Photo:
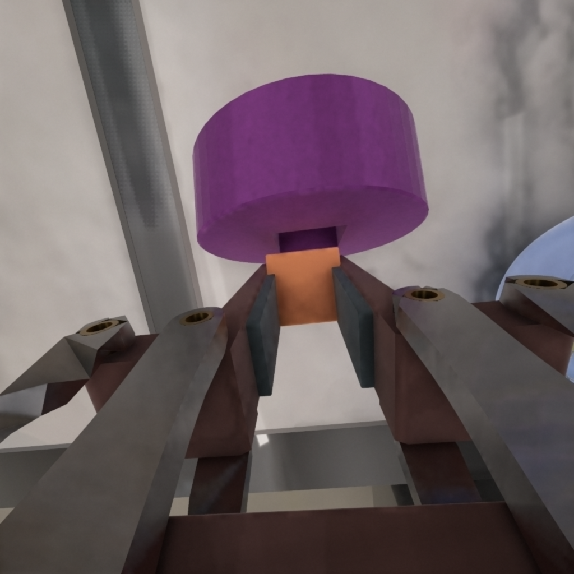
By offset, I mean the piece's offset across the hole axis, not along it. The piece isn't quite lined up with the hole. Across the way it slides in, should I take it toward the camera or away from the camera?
away
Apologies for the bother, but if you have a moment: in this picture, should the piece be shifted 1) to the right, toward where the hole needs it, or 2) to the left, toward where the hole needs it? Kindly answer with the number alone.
1
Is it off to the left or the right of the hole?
left
